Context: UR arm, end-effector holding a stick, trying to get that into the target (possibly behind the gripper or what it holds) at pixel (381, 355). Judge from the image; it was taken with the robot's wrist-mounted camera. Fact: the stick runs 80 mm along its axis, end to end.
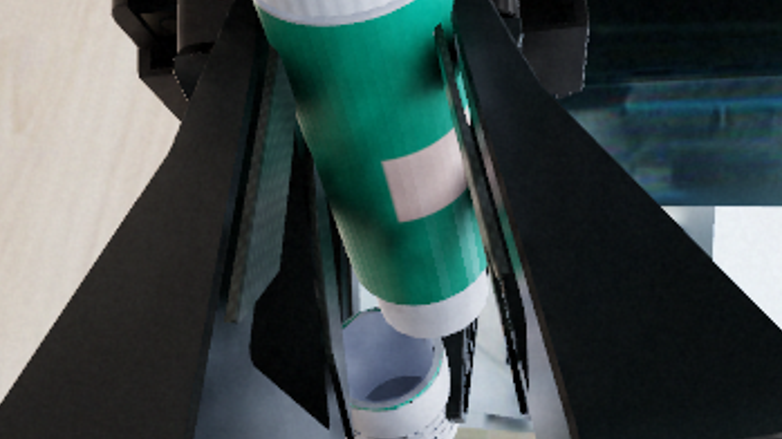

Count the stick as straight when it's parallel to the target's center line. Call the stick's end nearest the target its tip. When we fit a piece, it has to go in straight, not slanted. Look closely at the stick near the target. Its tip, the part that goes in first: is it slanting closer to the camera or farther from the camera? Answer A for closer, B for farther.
A
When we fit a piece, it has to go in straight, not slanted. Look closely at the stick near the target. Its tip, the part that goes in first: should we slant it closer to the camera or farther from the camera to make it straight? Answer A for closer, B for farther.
B
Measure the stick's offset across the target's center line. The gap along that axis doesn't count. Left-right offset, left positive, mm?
-13 mm
